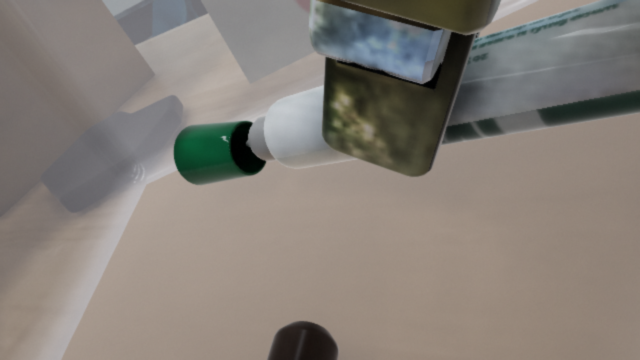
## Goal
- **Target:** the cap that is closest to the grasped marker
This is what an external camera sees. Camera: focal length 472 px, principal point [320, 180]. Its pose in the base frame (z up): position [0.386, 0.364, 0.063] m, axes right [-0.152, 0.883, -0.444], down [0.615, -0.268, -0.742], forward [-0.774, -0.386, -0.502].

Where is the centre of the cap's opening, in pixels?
[249, 148]
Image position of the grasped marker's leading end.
[247, 143]
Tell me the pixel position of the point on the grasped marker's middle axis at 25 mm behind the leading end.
[317, 127]
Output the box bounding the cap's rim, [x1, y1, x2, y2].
[230, 123, 267, 173]
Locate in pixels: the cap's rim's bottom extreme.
[253, 173]
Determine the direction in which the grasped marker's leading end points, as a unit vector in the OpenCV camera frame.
[-0.75, 0.10, 0.65]
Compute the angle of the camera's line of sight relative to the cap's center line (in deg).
45
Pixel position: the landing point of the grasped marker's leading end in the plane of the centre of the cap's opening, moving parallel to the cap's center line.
[243, 144]
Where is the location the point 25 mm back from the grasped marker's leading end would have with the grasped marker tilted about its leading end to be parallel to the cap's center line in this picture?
[321, 133]
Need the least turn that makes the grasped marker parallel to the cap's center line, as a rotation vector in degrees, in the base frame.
[-4, 1, 0]
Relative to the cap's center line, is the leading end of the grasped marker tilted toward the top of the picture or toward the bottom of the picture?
down
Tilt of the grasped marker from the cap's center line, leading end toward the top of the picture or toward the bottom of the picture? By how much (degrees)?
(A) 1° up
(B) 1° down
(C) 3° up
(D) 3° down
D
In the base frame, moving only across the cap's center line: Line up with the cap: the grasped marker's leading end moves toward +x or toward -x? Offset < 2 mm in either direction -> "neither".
neither
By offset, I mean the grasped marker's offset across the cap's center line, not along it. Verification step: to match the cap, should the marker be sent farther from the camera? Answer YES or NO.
YES
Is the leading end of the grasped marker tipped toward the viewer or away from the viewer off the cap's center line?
away
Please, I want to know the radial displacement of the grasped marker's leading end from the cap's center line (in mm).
2.3
